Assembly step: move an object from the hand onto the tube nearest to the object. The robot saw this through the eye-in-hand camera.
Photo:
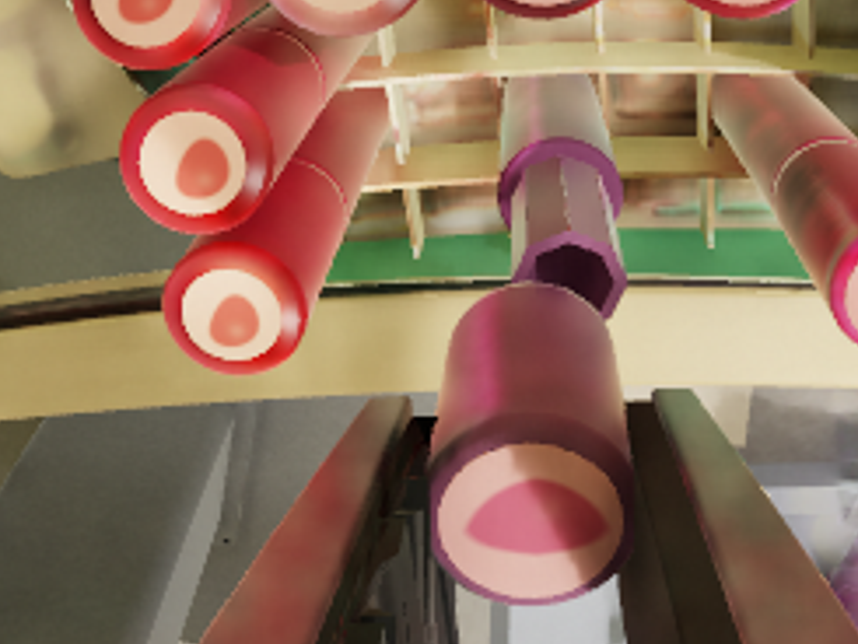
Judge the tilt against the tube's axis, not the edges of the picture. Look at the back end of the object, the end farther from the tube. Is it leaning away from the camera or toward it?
Toward it
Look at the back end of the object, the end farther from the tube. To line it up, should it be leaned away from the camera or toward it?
Away
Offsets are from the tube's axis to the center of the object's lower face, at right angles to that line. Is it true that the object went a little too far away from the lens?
Yes
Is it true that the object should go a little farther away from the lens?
No
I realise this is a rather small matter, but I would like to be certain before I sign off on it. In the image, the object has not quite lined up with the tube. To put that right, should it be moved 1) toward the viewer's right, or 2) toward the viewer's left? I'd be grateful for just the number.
1
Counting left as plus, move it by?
-5 mm
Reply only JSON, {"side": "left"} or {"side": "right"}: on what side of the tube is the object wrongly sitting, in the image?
{"side": "left"}
